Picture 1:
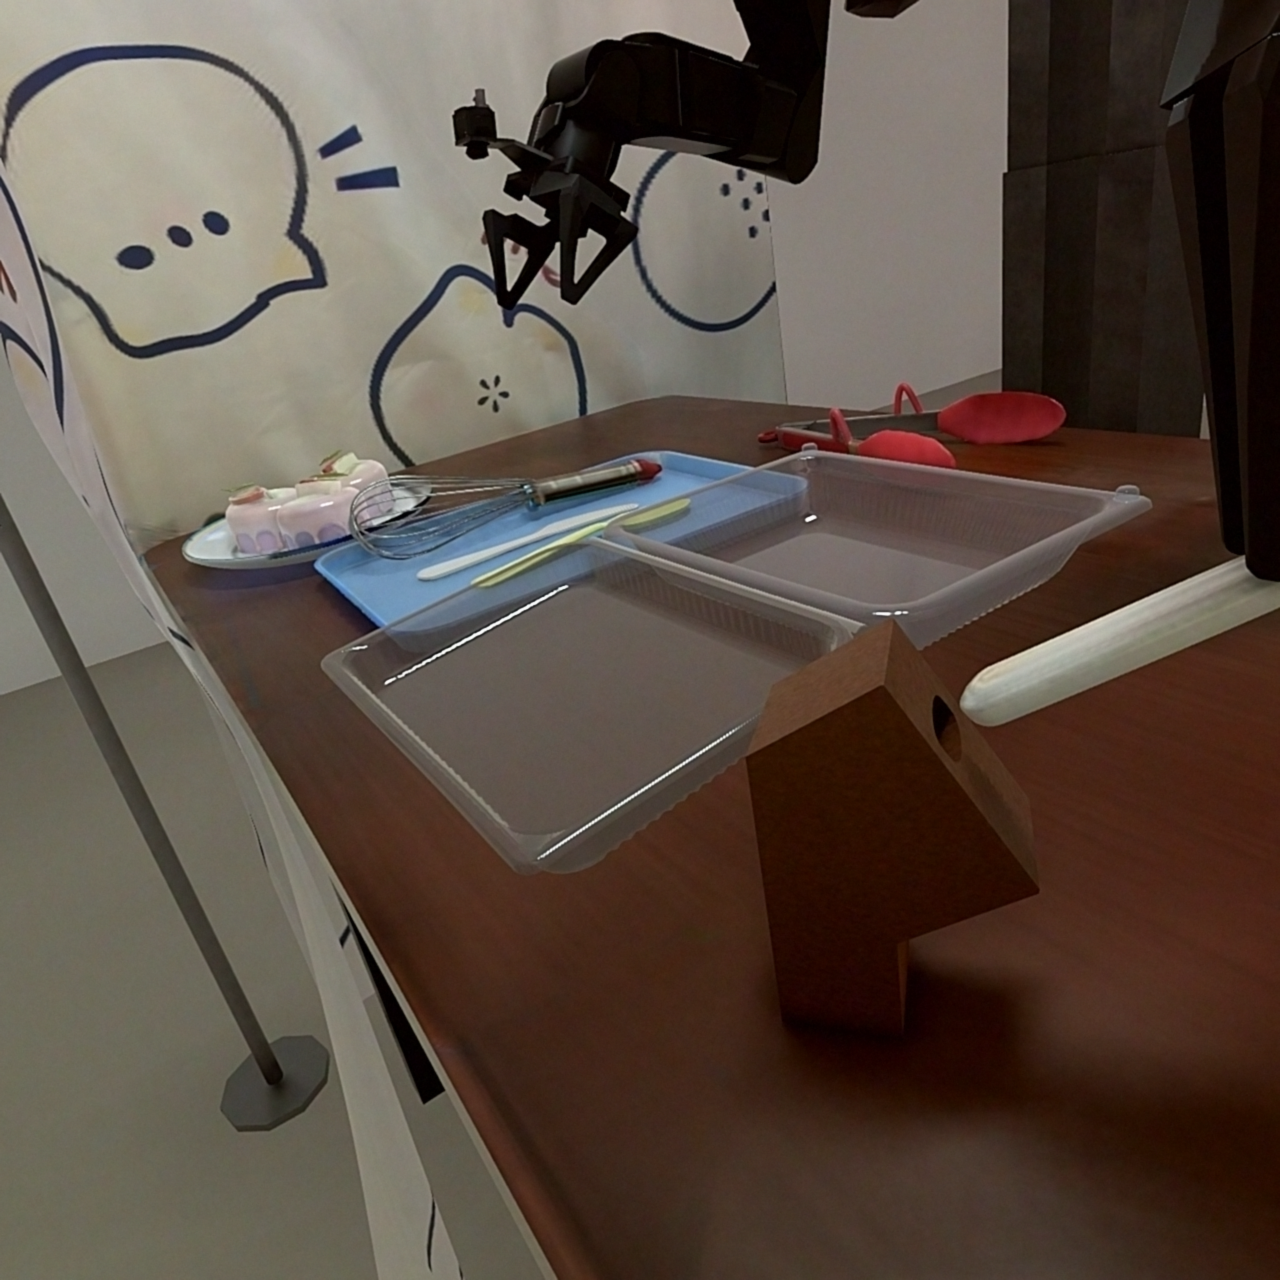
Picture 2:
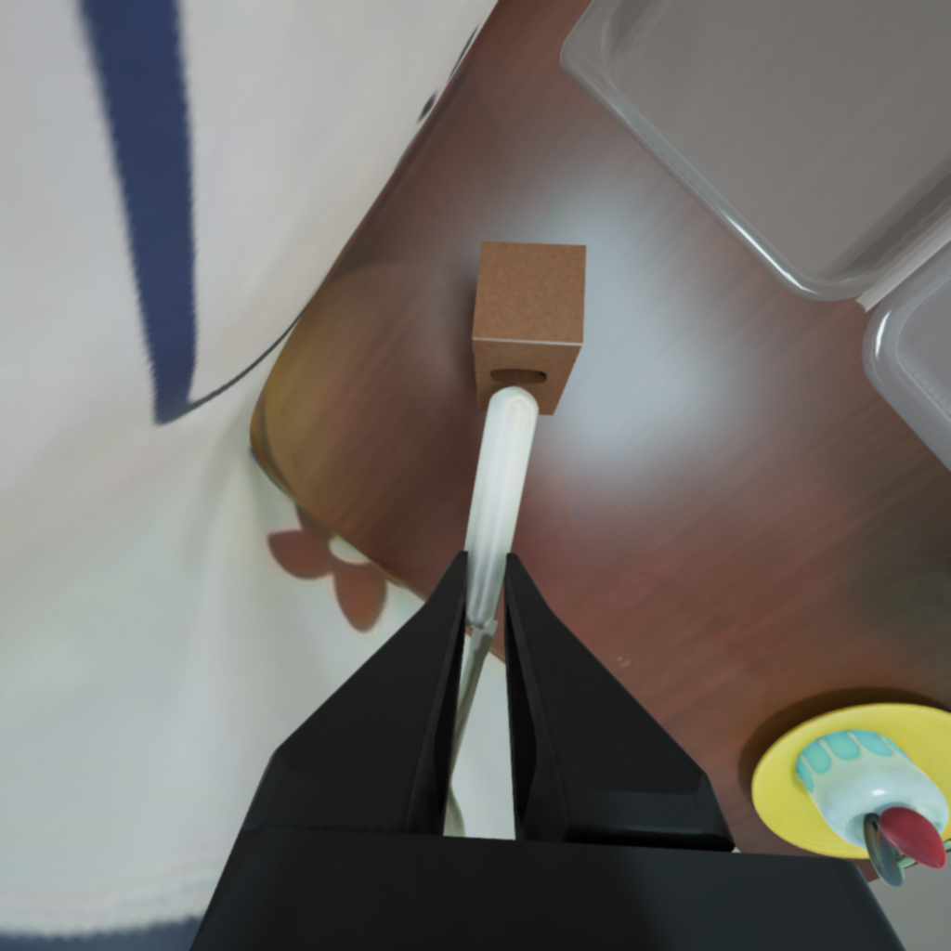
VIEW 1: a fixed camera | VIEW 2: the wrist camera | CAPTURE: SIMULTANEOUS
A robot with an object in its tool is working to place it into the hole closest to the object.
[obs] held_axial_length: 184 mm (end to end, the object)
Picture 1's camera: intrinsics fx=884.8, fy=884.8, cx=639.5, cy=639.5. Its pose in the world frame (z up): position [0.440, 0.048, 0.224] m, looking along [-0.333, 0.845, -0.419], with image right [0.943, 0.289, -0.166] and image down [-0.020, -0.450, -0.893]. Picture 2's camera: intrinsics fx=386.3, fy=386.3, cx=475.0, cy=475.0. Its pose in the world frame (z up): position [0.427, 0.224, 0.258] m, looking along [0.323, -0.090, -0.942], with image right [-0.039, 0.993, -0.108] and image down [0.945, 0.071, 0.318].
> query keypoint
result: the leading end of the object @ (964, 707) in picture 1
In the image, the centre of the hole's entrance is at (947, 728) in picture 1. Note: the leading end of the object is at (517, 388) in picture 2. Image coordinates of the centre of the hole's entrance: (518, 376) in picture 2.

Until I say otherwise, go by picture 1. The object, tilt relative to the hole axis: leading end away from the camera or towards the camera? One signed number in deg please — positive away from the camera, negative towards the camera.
6
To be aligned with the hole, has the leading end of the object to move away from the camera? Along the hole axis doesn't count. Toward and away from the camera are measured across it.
Yes
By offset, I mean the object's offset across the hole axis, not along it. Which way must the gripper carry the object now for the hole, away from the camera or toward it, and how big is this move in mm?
Away from the camera, 1 mm.
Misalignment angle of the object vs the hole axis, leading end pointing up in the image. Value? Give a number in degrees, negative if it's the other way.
3
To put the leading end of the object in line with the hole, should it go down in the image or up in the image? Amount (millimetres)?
Down, 2 mm
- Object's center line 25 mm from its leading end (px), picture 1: (1076, 659)
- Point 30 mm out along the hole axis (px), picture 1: (1077, 665)
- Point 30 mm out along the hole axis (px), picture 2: (512, 456)
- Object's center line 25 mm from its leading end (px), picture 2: (504, 455)
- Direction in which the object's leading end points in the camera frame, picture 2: [0.20, -0.96, 0.21]
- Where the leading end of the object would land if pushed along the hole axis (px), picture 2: (518, 373)
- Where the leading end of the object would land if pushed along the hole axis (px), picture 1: (940, 719)
